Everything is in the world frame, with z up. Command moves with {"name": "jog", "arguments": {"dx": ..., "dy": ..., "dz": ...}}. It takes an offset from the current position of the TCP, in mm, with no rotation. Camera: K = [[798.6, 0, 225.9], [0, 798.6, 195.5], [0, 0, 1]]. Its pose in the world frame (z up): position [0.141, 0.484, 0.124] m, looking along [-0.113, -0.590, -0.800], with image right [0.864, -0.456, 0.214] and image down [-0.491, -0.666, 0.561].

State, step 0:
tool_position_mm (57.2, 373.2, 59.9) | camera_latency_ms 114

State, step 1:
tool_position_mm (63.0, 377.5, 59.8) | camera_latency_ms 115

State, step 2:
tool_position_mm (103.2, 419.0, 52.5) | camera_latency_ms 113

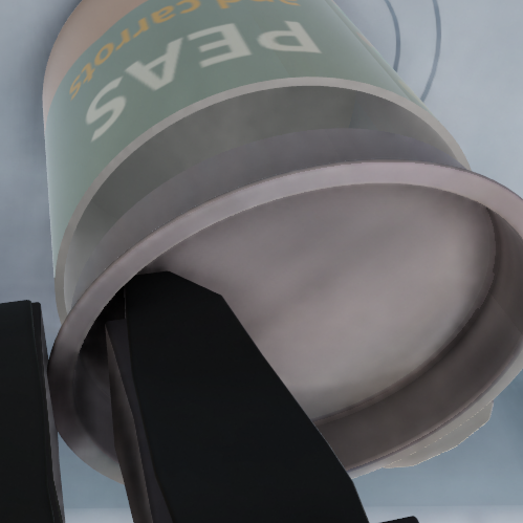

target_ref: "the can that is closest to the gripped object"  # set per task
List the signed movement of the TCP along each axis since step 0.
(46.0, 45.8, -7.4)
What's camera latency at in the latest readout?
113 ms
